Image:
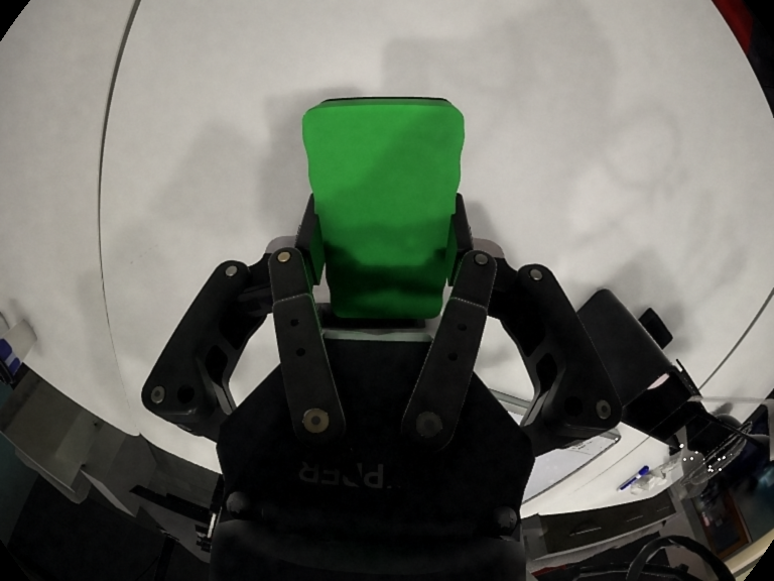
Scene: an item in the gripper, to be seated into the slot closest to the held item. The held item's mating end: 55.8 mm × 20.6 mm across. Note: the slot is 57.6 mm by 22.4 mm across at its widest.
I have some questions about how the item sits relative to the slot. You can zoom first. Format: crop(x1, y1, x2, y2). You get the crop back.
crop(150, 0, 540, 390)
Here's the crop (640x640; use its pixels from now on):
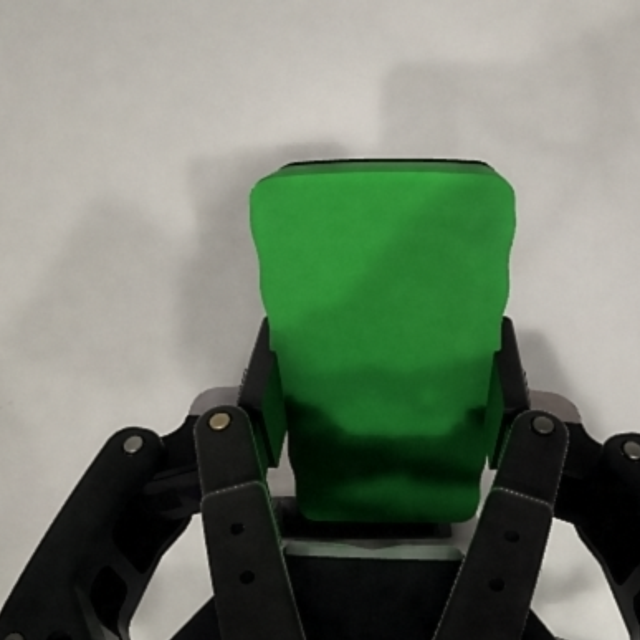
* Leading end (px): [388, 501]
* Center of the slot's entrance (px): [353, 516]
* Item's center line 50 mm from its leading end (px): [387, 367]
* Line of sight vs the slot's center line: 54.1 degrees
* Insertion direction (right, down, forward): [0.01, 0.85, 0.52]
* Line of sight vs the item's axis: 44.5 degrees
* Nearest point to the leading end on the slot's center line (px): [351, 495]
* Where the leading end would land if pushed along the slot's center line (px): [389, 522]

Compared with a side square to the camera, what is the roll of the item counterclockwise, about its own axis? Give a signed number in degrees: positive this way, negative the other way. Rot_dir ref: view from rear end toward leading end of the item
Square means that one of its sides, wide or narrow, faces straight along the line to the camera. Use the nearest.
-2.2

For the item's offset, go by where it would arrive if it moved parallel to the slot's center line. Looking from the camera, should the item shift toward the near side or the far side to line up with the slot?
Far side

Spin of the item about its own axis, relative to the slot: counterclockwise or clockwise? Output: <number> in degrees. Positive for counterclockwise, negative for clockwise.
-2.1

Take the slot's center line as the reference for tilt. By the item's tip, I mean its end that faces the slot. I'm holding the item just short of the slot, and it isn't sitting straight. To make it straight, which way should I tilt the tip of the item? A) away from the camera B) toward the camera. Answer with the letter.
B

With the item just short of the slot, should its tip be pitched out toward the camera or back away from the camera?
Out toward the camera
